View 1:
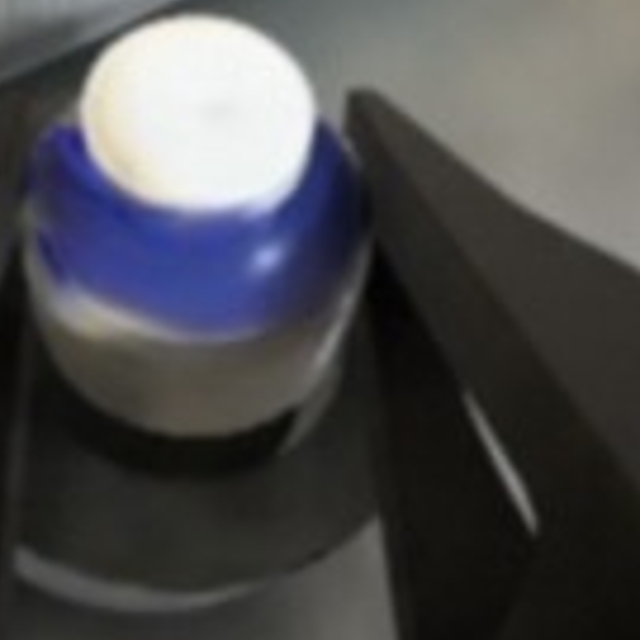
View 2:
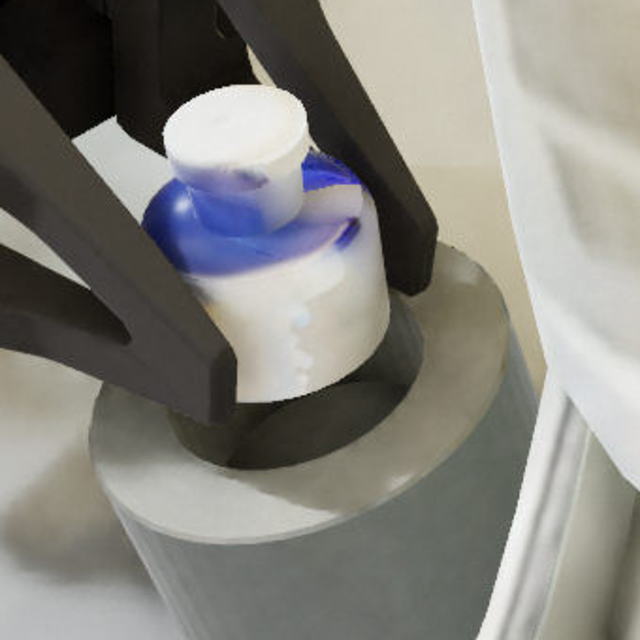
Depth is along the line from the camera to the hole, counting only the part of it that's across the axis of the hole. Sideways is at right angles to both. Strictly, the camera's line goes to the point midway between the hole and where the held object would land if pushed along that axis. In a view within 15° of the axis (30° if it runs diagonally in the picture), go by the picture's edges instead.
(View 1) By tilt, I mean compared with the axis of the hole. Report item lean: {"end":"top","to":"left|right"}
{"end":"top","to":"left"}
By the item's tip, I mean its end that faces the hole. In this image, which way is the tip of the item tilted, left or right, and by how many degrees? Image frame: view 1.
Right, 9 degrees
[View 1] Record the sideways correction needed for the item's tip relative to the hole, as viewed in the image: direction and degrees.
Left, 9°
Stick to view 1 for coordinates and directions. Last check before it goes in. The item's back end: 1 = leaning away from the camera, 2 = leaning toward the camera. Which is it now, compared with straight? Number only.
1
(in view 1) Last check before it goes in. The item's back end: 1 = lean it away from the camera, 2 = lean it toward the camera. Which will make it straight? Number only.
2
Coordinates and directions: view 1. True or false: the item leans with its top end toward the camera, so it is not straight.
False
